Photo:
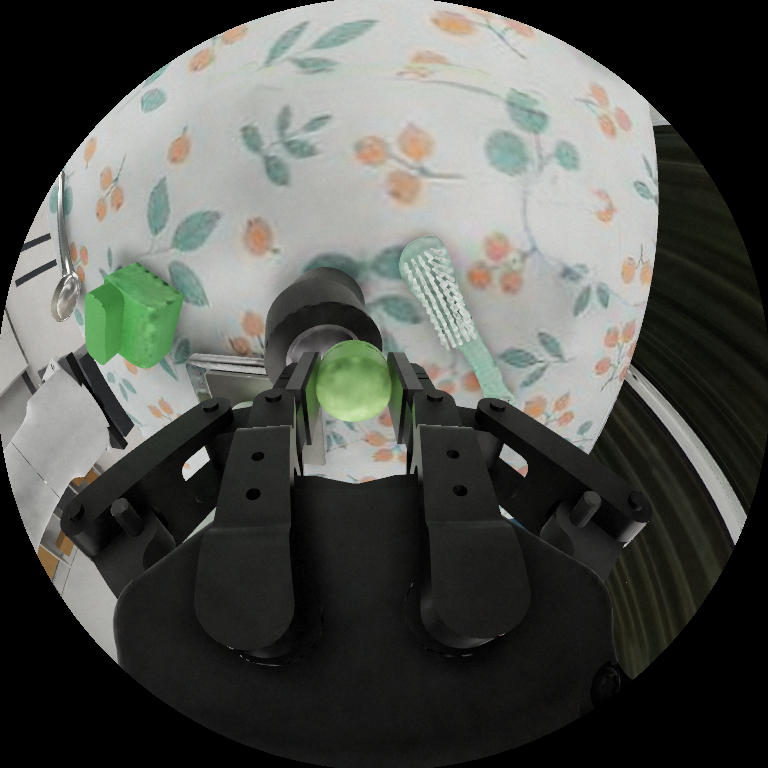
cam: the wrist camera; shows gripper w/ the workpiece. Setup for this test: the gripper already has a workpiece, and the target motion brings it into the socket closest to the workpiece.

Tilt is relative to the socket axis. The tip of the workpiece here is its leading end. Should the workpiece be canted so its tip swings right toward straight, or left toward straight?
Left
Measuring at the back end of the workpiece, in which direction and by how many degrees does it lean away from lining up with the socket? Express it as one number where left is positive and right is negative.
+11°
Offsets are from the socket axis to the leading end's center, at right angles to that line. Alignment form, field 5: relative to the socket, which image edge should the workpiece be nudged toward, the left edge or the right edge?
Left edge
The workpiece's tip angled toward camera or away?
away
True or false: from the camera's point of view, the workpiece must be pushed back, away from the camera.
False
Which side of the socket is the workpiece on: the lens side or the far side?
the far side
